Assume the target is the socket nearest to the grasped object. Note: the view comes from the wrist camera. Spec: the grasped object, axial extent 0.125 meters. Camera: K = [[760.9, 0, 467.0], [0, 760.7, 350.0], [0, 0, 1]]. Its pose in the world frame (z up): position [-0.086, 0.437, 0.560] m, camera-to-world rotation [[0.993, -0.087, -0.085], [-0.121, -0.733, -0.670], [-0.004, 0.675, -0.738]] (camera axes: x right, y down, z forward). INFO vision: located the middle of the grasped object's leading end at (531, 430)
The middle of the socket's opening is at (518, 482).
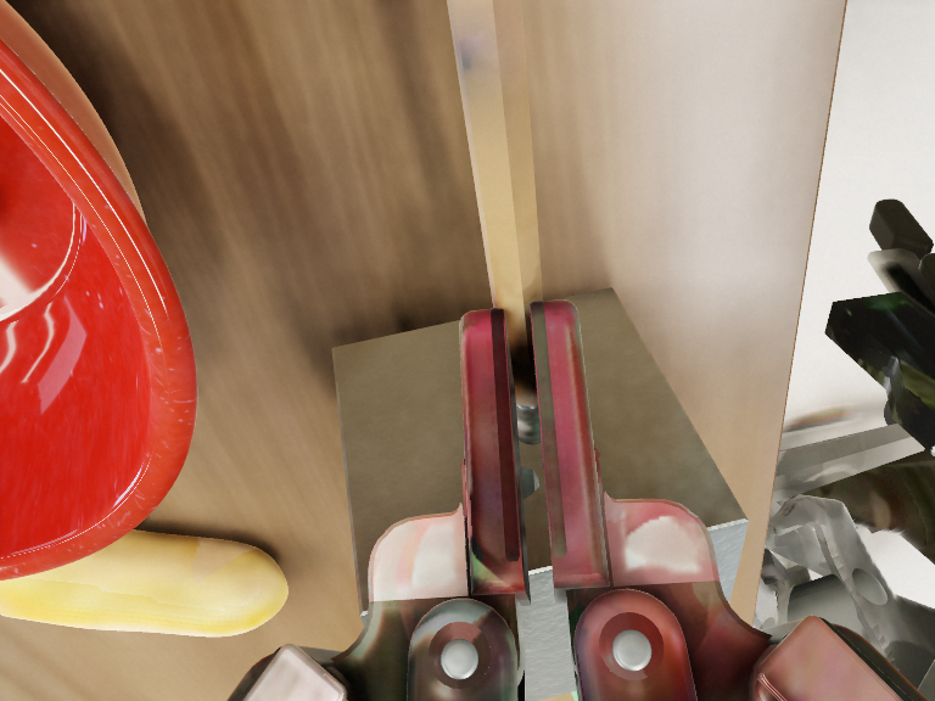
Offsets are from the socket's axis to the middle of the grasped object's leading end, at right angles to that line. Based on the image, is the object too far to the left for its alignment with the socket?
No

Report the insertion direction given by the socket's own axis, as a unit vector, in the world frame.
[-0.01, -1.00, 0.00]

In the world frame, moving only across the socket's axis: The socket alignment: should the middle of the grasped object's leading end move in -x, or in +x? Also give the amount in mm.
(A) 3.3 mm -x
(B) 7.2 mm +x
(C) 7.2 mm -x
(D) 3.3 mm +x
A

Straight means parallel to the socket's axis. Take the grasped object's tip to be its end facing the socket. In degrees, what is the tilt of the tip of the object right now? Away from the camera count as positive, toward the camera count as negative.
+10°

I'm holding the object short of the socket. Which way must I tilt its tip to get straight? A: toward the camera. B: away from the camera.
A

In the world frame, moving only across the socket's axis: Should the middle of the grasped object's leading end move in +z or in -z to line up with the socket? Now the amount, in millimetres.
+z, 2.3 mm

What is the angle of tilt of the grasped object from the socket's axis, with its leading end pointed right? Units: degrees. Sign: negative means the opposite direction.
1

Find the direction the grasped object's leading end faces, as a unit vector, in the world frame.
[0.00, -0.98, -0.18]

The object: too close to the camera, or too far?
Too far

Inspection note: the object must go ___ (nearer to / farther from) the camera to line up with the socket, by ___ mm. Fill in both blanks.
Nearer to, 2.2 mm

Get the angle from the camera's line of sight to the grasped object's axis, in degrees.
31°

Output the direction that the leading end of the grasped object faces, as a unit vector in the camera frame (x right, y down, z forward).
[0.12, 0.60, 0.79]

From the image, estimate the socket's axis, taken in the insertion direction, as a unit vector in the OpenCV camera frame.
[0.11, 0.73, 0.67]

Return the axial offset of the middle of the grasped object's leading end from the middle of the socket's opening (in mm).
11.6 mm

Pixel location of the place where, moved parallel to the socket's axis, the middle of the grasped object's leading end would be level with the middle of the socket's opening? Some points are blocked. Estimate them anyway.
(535, 471)

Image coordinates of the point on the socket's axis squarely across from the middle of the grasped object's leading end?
(513, 441)
